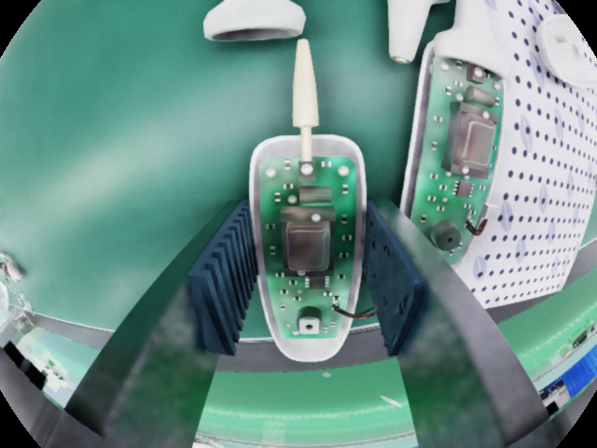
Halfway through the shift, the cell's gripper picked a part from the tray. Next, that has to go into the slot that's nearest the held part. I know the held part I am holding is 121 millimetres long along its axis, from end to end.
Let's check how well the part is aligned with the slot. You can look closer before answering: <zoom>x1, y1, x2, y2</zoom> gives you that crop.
<zoom>130, 0, 450, 320</zoom>
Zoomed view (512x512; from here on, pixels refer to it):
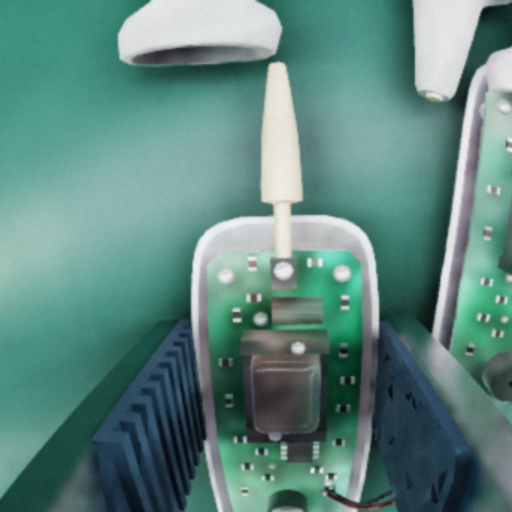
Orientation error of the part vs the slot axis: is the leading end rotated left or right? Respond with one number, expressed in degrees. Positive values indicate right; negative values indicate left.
-4
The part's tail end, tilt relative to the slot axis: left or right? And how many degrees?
right, 4°
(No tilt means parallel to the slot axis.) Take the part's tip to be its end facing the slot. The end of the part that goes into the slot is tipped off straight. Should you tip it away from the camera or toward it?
toward
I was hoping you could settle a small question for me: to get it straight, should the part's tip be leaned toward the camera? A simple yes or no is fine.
Yes
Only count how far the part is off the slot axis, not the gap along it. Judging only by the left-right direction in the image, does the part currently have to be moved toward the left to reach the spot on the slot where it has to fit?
Yes
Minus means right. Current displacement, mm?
-13.4 mm
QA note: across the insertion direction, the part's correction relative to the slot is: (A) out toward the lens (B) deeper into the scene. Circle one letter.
A
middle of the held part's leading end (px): (277, 65)
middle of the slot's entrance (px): (195, 55)
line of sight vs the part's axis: 67°
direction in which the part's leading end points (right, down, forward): [-0.03, -0.93, -0.36]
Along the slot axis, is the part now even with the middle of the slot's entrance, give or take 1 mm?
yes
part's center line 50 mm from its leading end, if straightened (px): (262, 335)
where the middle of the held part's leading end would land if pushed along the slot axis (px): (277, 60)
